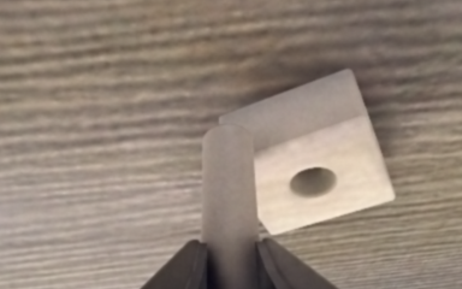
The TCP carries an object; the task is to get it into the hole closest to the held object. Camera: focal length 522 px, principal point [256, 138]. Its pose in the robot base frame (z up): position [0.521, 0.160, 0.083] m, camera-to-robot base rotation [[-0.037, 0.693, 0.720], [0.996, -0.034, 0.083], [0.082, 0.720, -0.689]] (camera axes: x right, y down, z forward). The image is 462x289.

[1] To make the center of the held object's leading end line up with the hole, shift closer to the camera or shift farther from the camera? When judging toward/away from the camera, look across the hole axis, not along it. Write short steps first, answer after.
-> Leading end at [227, 139], hole at [313, 184]
Gap along the axis ≈ 3.2 mm
Pushed straight in, it lands at [226, 126]
Its miss has a component of 68.8 px closer to the camera
Scale that way ≈ 3.37 px/mm
Offset = 68.8 / 3.37 = 20.4 mm
Final answer: Farther
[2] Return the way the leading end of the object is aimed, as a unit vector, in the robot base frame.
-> [-0.01, 0.03, -1.00]
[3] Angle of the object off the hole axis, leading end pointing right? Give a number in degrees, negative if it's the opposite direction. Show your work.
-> Leading end at [227, 139]
20 mm back along its center line: [229, 235]
If it were straight, that would be at [233, 234]
The difference has a component of 4.4 px left
At about 6.57 px/mm, that's 4.4 / 6.57 = 0.7 mm
Its tail end leans asin(0.7 / 20) = 2° that way, so its leading end points right
Final answer: 2
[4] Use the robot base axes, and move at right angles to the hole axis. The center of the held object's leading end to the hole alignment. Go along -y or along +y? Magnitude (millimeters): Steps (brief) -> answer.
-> Move right ≈ 15.2 mm, along [-0.15, 0.99, 0.00]
Move farther from the camera ≈ 20.4 mm, along [0.99, 0.15, 0.00]
y: 15.2 × 0.99 + 20.4 × 0.15 = 18.1 mm
Final answer: 18.1 mm +y
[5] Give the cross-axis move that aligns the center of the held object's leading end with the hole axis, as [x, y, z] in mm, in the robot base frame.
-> [17.9, 18.1, 0.0]
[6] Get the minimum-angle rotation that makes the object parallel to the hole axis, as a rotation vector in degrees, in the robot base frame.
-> [-2, -1, 0]
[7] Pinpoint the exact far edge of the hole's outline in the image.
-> [314, 198]
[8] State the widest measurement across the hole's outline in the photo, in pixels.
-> 47
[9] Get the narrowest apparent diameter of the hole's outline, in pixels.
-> 29
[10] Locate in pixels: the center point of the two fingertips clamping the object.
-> [228, 260]
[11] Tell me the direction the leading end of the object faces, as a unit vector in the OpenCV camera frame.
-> [-0.05, -0.73, 0.68]
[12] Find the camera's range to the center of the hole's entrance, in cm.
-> 11.1 cm
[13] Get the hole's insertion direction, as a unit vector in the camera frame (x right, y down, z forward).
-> [-0.08, -0.72, 0.69]
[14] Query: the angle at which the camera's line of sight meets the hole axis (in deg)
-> 52
